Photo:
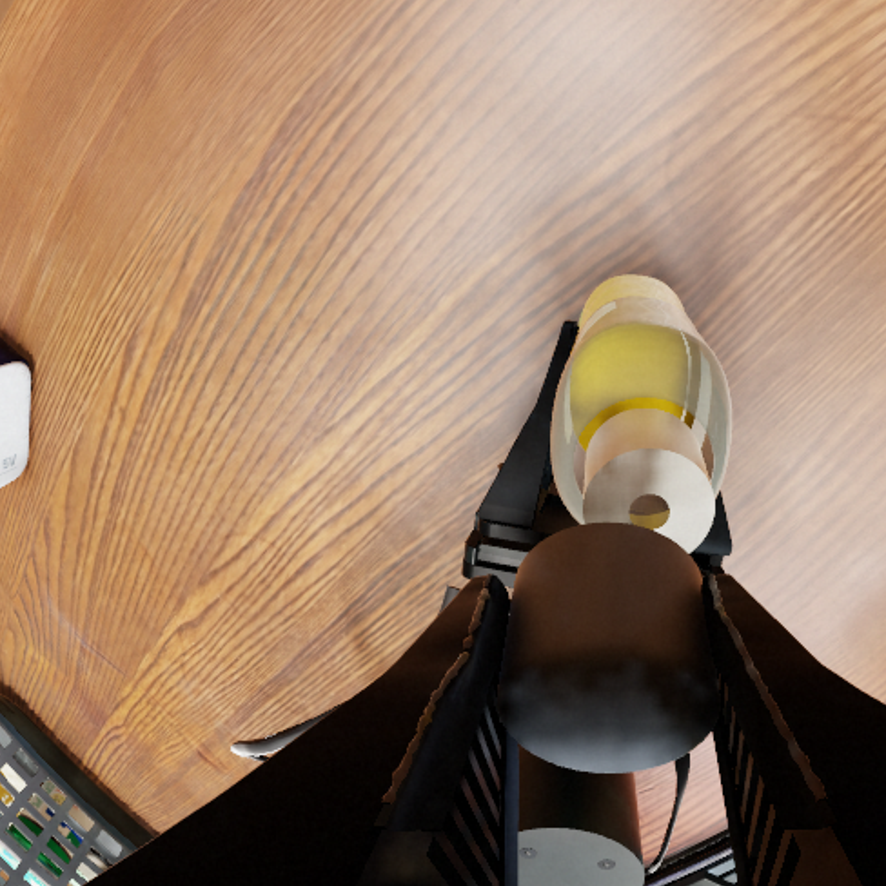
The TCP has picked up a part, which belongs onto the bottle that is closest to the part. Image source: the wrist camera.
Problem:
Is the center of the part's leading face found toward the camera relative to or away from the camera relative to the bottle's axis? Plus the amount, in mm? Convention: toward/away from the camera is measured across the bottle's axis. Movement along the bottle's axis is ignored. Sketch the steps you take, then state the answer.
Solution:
Leading end at x=608, y=597, bottle at x=649, y=512
Gap along the axis ≈ 21.2 mm
Pushed straight on, it lands at x=609, y=537
Its miss has a component of 23.6 px away from the camera
Scale that way ≈ 4.44 px/mm
Offset = 23.6 / 4.44 = 5.3 mm
Final answer: Away, 5.3 mm
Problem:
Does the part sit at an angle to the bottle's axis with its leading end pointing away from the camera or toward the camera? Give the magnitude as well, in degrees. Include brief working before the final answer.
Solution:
If it were straight, the part would be seen about 35° from end-on
It's seen about 43° from end-on
Its rear end leans 43 - 35 = 8° away from the camera, so its leading end points toward the camera
Final answer: Toward, 8°
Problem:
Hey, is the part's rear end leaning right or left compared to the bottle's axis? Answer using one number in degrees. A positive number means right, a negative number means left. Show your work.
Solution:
Leading end at x=608, y=597
20 mm back along its center line: x=608, y=688
If it were straight, that would be at x=608, y=674
The difference has a component of 0.9 px left
At about 6.98 px/mm, that's 0.9 / 6.98 = 0.1 mm
Its rear end leans asin(0.1 / 20) = 0° that way
Final answer: 0
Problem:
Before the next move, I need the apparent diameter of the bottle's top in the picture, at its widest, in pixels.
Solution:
134 px
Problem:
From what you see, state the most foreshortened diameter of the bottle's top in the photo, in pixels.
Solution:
117 px
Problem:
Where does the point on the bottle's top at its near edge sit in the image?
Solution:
x=647, y=449
